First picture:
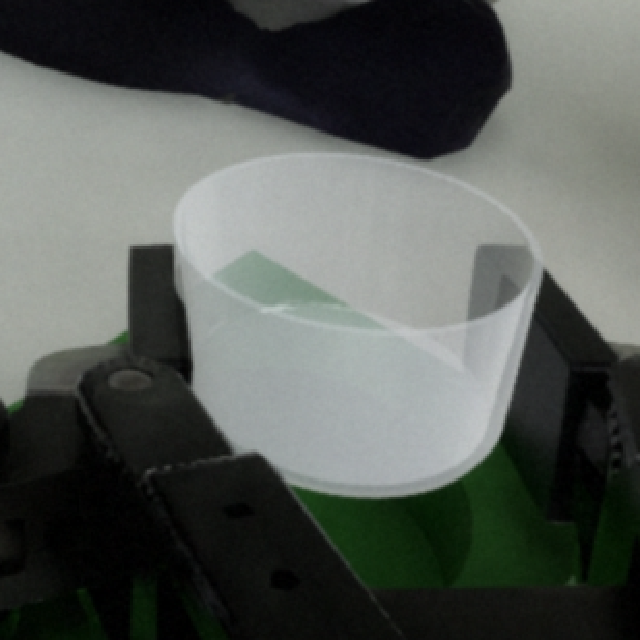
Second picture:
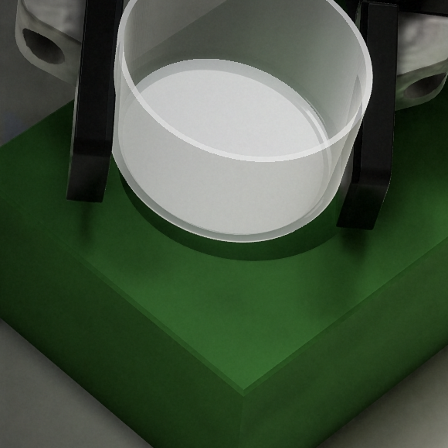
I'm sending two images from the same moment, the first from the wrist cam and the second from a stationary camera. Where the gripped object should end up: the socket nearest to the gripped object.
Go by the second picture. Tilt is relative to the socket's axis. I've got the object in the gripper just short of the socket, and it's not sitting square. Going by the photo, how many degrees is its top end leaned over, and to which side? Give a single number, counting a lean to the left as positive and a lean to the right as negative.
-5°
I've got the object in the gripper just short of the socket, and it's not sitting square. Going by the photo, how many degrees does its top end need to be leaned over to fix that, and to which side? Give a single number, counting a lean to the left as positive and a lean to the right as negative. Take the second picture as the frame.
5°
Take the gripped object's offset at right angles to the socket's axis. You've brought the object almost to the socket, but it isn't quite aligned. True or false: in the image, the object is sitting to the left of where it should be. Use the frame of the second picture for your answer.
True
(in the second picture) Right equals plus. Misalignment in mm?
-3.2 mm
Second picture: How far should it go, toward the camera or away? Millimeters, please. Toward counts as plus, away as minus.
-6.2 mm
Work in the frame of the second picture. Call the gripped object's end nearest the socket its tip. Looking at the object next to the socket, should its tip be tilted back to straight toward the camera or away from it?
Its tip should be tilted back toward the camera.
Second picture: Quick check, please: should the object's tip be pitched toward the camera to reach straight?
Yes
